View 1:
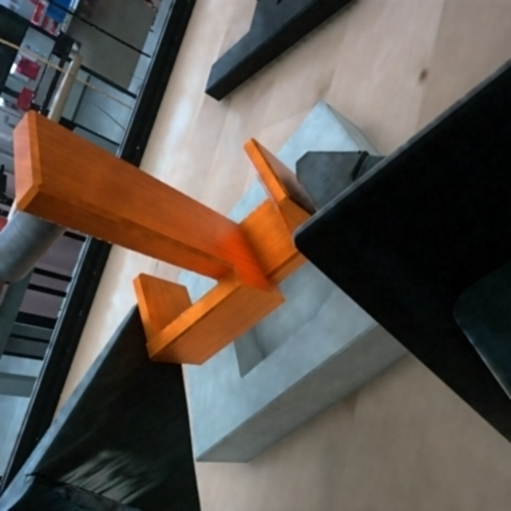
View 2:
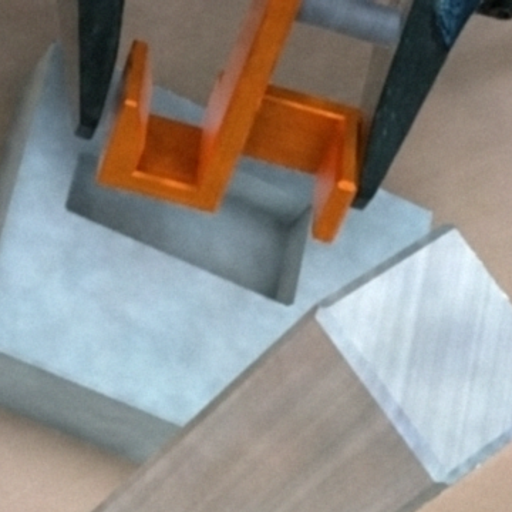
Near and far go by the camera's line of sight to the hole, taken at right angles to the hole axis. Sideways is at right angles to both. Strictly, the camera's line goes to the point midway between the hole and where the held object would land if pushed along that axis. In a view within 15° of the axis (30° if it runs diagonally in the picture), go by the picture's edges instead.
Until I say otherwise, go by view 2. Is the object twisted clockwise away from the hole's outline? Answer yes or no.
No
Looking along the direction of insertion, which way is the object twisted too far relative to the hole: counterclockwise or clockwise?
counterclockwise
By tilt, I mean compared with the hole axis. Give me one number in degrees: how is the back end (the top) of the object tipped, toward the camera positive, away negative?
-6°
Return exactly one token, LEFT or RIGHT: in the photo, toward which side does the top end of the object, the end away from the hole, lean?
LEFT
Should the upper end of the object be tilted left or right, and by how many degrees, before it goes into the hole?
Right, 15 degrees
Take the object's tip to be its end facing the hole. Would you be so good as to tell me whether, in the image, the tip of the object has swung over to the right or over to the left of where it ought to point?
It has swung 15° over to the right.
